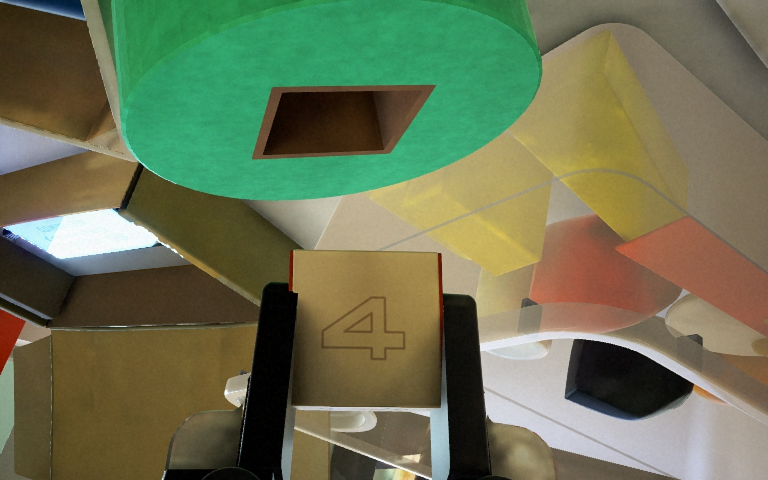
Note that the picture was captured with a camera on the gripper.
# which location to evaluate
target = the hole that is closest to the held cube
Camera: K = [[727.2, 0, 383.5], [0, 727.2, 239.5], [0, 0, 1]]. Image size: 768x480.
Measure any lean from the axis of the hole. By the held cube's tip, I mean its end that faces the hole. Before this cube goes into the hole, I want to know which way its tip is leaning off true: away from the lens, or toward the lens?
Toward the lens
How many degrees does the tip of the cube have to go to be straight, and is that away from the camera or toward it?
2°, away from the camera
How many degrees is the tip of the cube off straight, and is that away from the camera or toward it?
2°, toward the camera
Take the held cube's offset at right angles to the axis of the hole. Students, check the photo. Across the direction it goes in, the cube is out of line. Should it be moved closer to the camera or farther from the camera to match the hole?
Farther
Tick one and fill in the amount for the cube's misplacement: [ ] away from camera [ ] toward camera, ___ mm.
Toward camera, 8 mm
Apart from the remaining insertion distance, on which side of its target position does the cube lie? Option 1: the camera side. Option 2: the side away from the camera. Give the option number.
1
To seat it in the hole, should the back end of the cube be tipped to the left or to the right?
right
